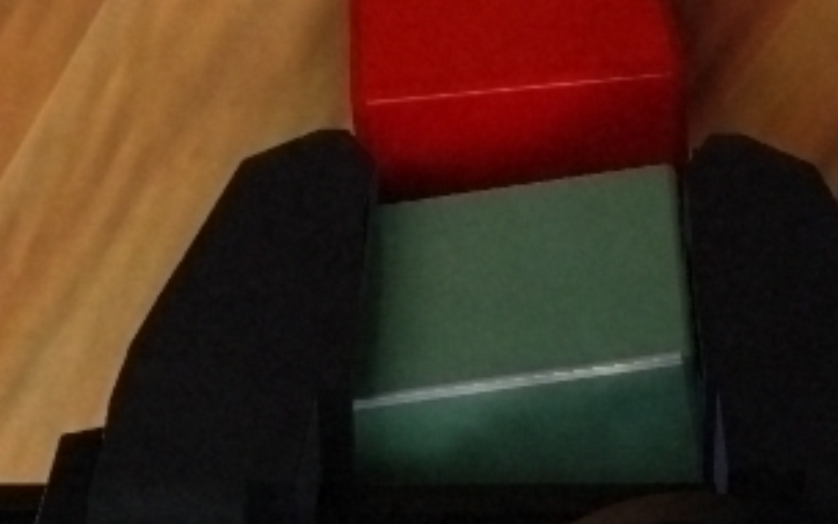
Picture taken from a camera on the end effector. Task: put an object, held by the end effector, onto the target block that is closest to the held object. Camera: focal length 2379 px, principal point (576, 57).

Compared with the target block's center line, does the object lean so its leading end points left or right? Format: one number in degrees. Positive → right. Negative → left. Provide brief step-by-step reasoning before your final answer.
Leading end at (533, 323)
20 mm back along its center line: (533, 464)
If it were straight, that would be at (553, 472)
The difference has a component of 18.7 px left
At about 12.35 px/mm, that's 18.7 / 12.35 = 1.5 mm
Its tail end leans asin(1.5 / 20) = 4° that way, so its leading end points right
Final answer: 4

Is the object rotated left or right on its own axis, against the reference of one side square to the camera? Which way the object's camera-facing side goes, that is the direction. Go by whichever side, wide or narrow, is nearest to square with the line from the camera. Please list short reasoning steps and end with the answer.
Across its leading end, its midline runs from (371, 346) to (696, 299)
Square to the camera, that would run from (367, 323) to (698, 322)
So it's rolled about 10° left
Final answer: Left

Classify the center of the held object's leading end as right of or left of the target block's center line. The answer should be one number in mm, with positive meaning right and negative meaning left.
-0.9

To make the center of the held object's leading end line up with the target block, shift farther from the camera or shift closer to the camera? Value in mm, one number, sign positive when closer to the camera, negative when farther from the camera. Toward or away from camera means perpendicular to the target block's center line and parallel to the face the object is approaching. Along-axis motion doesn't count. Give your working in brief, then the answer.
Leading end at (533, 323), target block at (529, 217)
Gap along the axis ≈ 10.6 mm
Pushed straight on, it lands at (524, 253)
Its miss has a component of 35.3 px farther from the camera
Scale that way ≈ 8.93 px/mm
Offset = 35.3 / 8.93 = 4.0 mm
Final answer: 4.0

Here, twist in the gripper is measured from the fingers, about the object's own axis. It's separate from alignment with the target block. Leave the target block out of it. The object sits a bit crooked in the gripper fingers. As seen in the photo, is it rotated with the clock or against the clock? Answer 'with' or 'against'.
against

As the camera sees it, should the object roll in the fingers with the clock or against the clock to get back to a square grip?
with the clock

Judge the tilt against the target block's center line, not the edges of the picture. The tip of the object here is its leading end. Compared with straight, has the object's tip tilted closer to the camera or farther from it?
Farther from the camera.

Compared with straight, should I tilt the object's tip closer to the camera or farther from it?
Closer to the camera.

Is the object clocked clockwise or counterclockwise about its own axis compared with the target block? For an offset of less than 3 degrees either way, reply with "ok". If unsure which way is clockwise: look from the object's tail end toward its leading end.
Counterclockwise

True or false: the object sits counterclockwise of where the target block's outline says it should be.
True.

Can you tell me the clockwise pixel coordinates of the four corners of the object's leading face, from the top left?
(337, 208), (673, 159), (718, 431), (402, 475)

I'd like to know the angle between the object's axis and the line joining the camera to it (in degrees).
35 degrees

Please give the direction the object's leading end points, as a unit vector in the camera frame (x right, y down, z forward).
[-0.02, -0.48, 0.88]
